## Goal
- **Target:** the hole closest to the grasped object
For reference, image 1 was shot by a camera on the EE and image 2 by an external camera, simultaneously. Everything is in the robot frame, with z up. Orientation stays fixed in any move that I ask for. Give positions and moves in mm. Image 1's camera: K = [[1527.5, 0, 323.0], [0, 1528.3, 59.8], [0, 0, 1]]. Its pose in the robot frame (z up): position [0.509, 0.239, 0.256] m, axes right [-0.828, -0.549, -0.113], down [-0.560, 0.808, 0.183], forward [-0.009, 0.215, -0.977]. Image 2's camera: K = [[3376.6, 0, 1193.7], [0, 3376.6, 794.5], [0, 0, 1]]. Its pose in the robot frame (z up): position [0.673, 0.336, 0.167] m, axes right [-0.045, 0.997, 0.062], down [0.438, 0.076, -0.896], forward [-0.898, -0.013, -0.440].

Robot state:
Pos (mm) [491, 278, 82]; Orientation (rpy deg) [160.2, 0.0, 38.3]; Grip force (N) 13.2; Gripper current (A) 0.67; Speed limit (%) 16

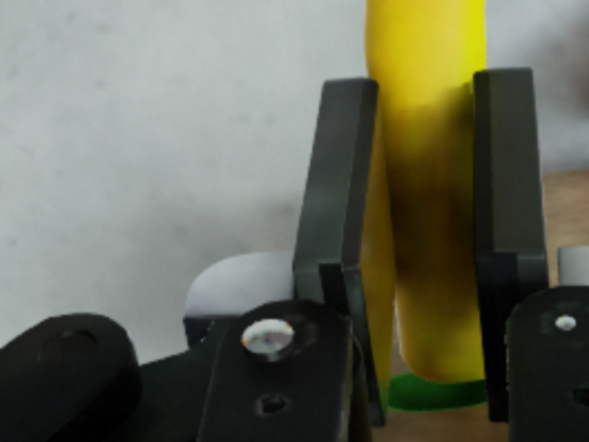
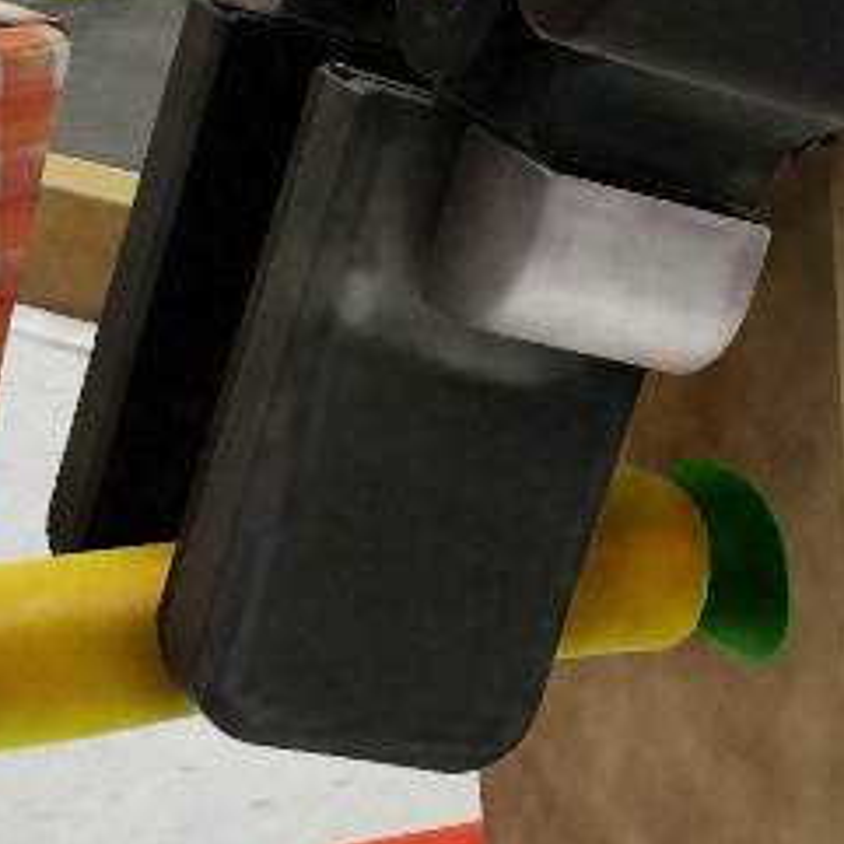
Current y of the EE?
278
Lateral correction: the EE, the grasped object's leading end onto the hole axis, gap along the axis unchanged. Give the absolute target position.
[493, 279, 82]
